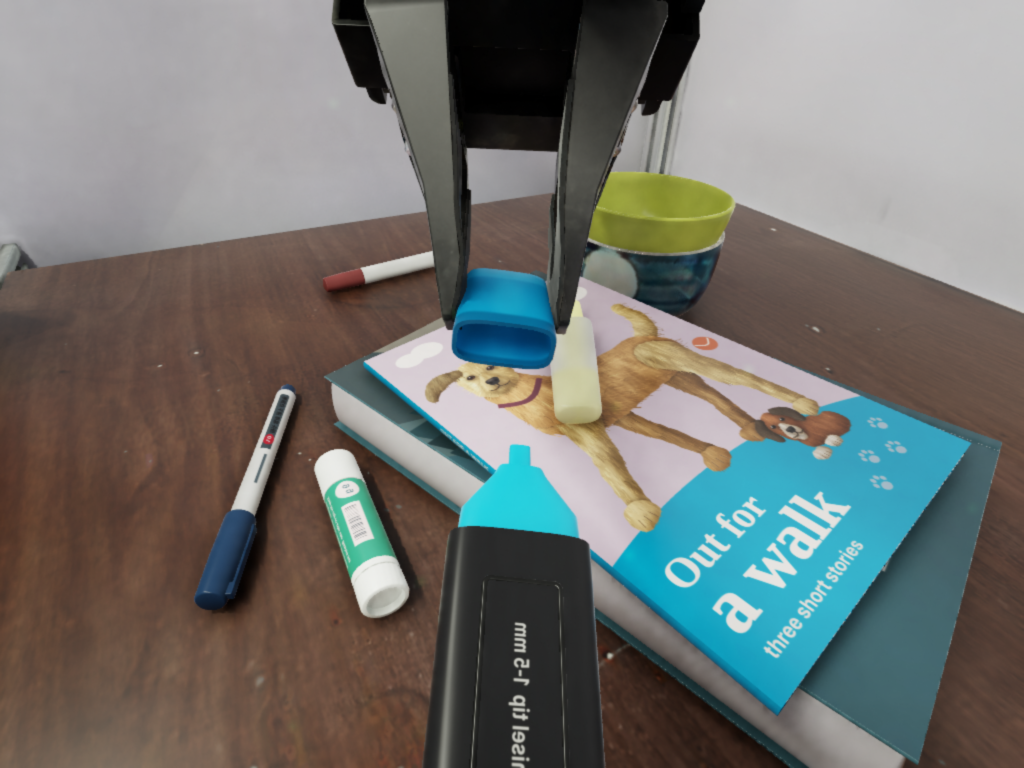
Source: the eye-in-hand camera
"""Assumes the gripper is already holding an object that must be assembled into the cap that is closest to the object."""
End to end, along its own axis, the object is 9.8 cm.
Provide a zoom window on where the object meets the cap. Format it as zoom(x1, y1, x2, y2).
zoom(340, 230, 660, 550)
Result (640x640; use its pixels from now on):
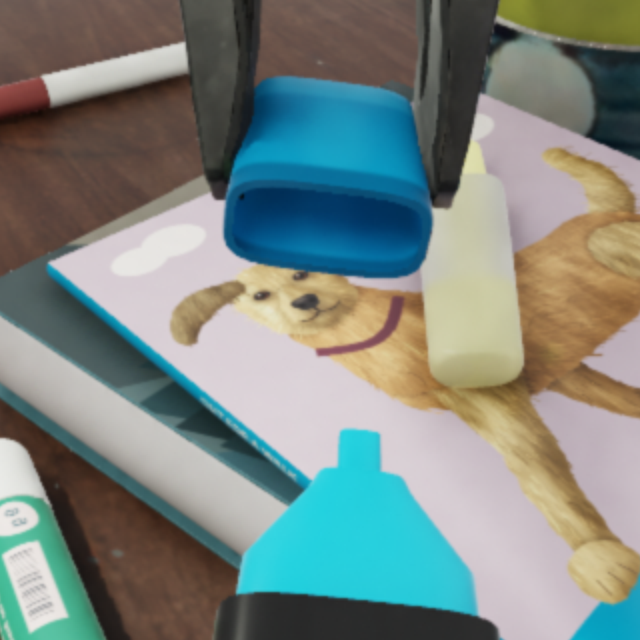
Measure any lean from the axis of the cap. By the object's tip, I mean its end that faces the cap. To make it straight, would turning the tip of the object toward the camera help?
No
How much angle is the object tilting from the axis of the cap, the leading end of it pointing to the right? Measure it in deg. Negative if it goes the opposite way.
+1
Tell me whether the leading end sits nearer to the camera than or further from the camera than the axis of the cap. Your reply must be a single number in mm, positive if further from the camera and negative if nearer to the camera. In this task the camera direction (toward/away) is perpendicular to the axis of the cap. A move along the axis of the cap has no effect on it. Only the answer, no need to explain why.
+7.7
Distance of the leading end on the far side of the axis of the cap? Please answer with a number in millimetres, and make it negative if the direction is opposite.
+7.7
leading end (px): (359, 430)
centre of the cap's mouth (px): (327, 230)
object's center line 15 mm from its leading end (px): (357, 544)
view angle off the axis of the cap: 33°
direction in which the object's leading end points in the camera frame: [0.03, -0.70, 0.71]
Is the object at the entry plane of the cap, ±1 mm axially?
no
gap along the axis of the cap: 29.4 mm
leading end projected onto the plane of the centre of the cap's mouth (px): (358, 279)
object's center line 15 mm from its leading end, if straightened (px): (360, 531)
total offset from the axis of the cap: 8.7 mm
